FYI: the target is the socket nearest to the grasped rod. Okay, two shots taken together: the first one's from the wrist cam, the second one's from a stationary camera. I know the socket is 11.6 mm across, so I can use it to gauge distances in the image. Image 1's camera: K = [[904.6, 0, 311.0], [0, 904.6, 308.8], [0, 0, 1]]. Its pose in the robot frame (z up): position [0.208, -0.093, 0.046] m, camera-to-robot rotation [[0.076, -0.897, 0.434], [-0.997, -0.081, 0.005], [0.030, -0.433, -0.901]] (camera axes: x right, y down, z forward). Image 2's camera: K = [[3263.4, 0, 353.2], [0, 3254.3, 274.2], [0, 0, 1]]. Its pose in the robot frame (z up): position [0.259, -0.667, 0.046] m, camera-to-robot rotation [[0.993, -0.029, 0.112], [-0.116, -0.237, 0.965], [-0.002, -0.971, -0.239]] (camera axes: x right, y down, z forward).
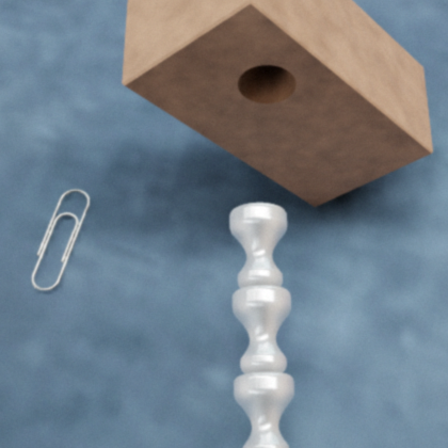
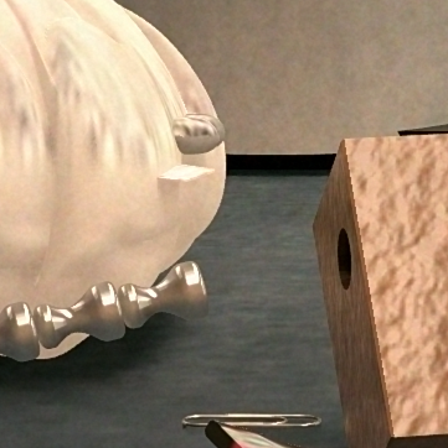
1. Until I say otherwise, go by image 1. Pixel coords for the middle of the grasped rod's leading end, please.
[258, 211]

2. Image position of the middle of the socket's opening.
[267, 84]

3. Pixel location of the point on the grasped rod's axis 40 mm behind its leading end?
[264, 420]

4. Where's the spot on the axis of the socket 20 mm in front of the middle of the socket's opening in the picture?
[268, 168]

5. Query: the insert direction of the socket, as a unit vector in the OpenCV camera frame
[-0.04, -0.90, 0.43]

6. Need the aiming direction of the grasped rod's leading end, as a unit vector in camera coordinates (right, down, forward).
[-0.04, -0.97, 0.25]

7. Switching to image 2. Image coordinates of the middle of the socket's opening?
[344, 259]

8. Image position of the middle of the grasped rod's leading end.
[202, 288]

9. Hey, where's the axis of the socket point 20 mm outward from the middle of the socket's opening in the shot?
[239, 265]

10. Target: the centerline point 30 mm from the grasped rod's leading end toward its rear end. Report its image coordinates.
[45, 327]

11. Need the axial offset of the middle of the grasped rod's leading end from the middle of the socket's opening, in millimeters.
27 mm

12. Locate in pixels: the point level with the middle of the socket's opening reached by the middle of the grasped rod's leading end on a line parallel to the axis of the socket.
[341, 279]

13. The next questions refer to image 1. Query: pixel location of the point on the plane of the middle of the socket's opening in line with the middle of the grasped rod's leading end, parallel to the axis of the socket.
[256, 99]

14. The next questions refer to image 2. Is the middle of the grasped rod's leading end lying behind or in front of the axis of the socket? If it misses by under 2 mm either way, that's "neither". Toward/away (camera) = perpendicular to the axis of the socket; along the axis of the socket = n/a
Behind

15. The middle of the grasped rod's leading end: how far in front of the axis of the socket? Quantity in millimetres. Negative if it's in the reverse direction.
-3

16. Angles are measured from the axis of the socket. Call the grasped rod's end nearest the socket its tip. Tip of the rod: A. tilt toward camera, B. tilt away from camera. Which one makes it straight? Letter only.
B

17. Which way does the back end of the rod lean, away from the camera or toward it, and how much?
Away from the camera, 2 degrees.

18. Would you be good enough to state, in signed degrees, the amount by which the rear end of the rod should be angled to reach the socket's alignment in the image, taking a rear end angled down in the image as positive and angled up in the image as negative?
-11°

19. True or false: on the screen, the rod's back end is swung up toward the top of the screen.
False

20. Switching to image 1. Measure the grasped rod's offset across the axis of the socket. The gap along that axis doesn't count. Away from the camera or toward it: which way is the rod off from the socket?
away

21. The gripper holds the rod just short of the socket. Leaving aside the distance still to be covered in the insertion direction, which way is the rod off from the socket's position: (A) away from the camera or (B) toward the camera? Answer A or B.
A

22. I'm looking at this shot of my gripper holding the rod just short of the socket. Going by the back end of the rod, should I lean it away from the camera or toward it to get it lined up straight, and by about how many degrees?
Toward the camera, 11°

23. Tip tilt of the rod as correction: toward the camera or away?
As correction, the tip should be tilted 11° away from the camera.
